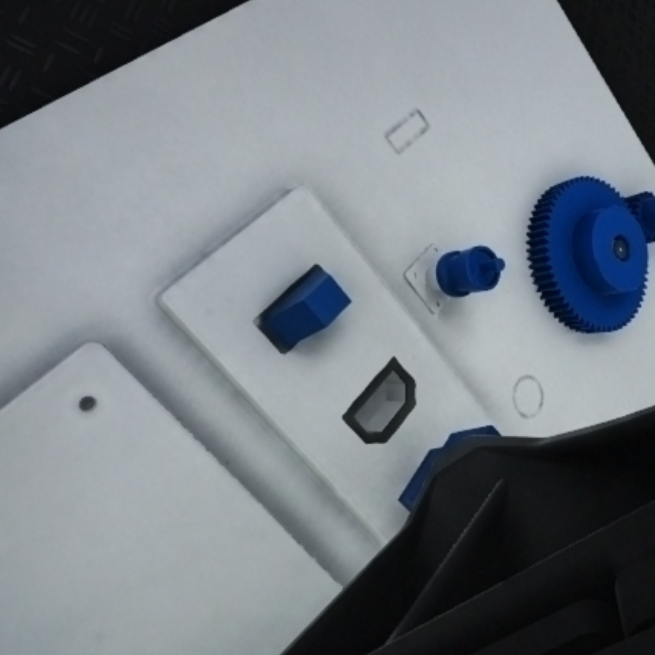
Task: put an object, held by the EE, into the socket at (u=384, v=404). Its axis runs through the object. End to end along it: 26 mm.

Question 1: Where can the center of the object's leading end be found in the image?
(424, 484)
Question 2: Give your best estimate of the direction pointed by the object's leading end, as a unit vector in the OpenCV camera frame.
[-0.56, 0.35, 0.75]
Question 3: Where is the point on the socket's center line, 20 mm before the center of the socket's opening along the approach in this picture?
(425, 407)
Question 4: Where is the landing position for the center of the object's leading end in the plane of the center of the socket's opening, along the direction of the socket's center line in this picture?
(398, 477)
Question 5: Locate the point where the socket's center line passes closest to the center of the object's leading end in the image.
(409, 406)
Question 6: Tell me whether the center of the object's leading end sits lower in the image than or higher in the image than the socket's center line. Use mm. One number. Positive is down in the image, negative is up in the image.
18.8
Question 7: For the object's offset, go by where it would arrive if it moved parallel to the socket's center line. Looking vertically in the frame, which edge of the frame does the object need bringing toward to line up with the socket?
The top edge
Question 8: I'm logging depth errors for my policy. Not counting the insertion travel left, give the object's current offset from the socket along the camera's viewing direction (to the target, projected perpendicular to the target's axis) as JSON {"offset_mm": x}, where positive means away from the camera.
{"offset_mm": 8.6}
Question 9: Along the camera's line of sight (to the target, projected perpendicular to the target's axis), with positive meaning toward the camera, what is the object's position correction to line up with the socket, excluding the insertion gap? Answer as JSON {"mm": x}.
{"mm": 8.6}
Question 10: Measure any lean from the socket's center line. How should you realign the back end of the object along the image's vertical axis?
Tilt it down
